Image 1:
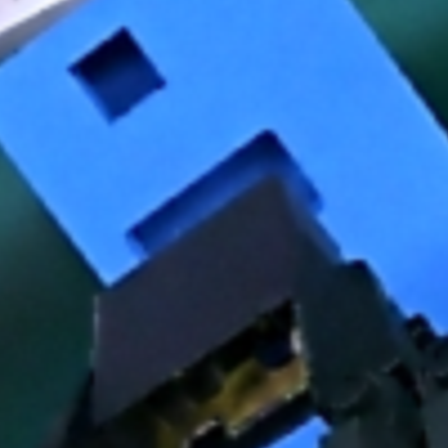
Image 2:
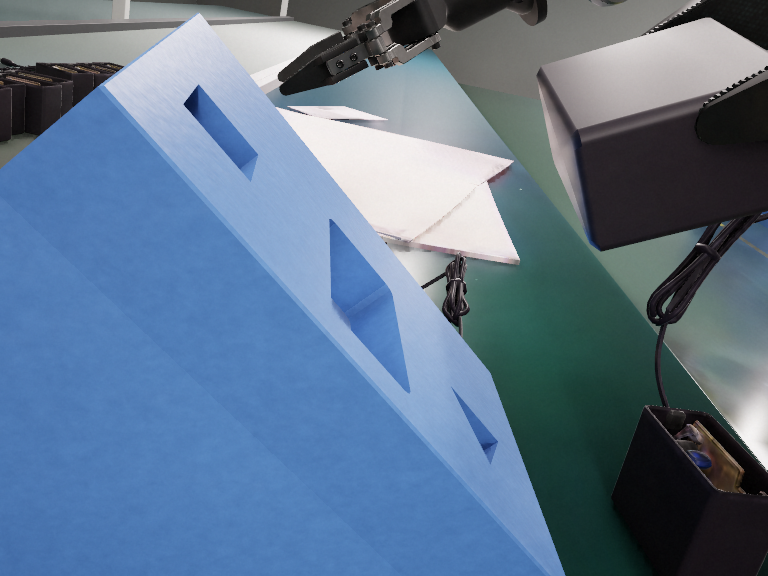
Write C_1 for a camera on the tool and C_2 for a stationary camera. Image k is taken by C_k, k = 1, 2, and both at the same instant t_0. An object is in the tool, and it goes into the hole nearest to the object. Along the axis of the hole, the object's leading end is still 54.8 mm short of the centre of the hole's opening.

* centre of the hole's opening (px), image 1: (224, 220)
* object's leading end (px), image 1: (217, 270)
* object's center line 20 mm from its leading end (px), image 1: (227, 329)
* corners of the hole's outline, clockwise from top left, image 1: (120, 235), (269, 125), (328, 206), (179, 315)
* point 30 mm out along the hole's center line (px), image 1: (227, 248)
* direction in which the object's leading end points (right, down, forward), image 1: [-0.11, -0.37, 0.92]
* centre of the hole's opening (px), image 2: (366, 297)
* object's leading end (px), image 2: (561, 152)
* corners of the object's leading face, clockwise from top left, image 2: (533, 64), (571, 135), (594, 258), (553, 164)
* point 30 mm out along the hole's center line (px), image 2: (472, 225)
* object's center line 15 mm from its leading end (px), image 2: (631, 133)
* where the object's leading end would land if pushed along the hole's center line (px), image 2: (359, 292)
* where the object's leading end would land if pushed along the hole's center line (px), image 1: (214, 215)
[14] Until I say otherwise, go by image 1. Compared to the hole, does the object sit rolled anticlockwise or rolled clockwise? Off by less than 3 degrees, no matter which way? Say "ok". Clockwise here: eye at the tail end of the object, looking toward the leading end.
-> ok
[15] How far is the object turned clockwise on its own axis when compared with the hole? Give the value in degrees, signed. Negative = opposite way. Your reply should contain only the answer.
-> -1
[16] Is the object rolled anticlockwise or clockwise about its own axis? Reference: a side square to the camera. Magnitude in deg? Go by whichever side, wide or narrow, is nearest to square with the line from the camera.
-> 28 degrees anticlockwise
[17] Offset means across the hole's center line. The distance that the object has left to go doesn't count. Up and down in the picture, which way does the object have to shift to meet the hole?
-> Down
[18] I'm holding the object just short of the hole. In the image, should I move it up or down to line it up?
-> down
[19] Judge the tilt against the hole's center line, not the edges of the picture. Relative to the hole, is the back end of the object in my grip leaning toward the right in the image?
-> Yes
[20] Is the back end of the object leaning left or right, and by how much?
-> Right, 5°
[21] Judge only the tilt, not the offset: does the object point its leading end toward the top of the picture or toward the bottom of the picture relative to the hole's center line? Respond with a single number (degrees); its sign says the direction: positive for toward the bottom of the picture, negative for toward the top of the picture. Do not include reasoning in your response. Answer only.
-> -20
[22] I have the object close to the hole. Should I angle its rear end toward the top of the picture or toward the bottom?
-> Top
